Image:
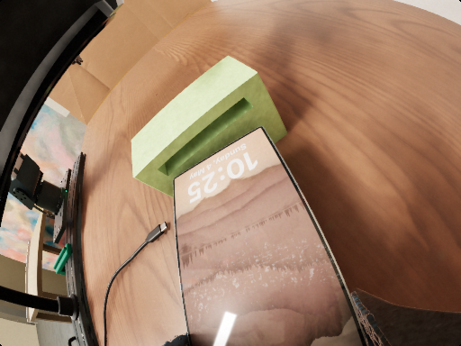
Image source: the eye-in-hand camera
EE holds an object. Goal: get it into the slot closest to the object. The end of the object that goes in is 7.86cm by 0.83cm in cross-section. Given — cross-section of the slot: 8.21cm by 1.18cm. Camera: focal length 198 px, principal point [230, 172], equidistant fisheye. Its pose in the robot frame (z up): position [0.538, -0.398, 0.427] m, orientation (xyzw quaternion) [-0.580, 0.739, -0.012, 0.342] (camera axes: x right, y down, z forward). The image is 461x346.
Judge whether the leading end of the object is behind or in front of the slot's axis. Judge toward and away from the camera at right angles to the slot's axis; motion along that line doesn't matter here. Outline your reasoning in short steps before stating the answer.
Leading end at [217, 155], slot at [203, 137]
Gap along the axis ≈ 7.7 mm
Pushed straight in, it lands at [214, 148]
Its miss has a component of 14.5 px away from the viewer
Scale that way ≈ 1.04 px/mm
Offset = 14.5 / 1.04 = 13.9 mm
=> behind

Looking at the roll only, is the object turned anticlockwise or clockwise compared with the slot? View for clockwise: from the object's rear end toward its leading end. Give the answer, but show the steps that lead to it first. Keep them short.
Across its leading end, its midline runs from [177, 179] to [263, 128]
Matched to the slot, that would run from [178, 180] to [263, 127]
So it's rolled about 2° clockwise
=> clockwise

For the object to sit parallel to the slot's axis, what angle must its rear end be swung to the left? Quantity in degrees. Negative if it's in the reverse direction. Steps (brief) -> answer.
Leading end at [217, 155]
50 mm back along its center line: [231, 214]
If it were straight, that would be at [248, 210]
The difference has a component of 16.5 px to the left
At about 1.78 px/mm, that's 16.5 / 1.78 = 9.3 mm
Its rear end leans asin(9.3 / 50) = 11° that way, so its leading end points to the right
=> -11

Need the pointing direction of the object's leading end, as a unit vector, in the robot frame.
[0.97, 0.19, -0.12]

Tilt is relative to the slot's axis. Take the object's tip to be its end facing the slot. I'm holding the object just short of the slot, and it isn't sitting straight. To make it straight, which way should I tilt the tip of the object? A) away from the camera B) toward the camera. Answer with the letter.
B

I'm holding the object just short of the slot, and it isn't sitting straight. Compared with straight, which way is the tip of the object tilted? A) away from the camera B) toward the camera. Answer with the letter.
A

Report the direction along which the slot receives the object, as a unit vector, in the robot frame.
[0.94, 0.35, 0.00]
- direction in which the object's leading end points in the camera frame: [-0.20, -0.72, 0.67]
